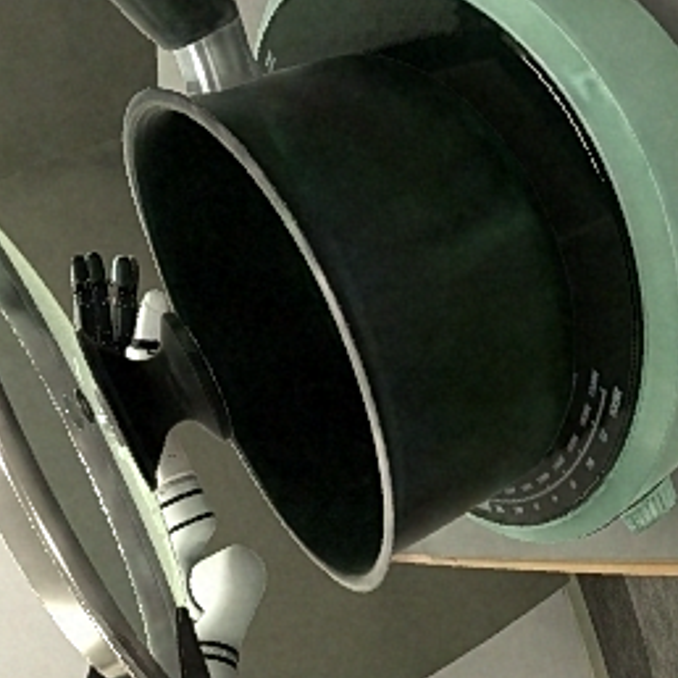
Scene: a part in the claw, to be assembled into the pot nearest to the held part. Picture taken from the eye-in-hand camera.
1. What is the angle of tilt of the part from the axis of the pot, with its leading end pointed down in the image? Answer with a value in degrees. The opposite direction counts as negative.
-1
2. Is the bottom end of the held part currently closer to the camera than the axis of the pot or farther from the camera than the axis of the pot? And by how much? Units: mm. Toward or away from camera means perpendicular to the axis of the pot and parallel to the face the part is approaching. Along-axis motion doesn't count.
Hard to tell from this view: somewhere between 13.0 mm closer and 4.0 mm farther. I'd look again from closer, or from another side.
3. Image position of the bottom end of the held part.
[207, 370]
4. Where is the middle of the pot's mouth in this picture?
[241, 351]
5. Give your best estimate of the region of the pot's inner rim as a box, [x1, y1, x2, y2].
[137, 109, 383, 578]
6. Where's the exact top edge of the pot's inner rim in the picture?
[138, 138]
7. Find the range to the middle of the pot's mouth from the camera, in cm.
21.6 cm
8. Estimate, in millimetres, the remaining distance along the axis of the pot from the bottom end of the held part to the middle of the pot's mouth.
15.3 mm
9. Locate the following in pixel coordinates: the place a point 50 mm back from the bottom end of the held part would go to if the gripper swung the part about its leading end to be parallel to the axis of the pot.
[73, 432]
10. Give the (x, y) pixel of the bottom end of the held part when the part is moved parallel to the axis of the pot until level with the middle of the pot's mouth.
[247, 353]
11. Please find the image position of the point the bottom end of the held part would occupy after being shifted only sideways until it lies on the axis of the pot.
[202, 369]
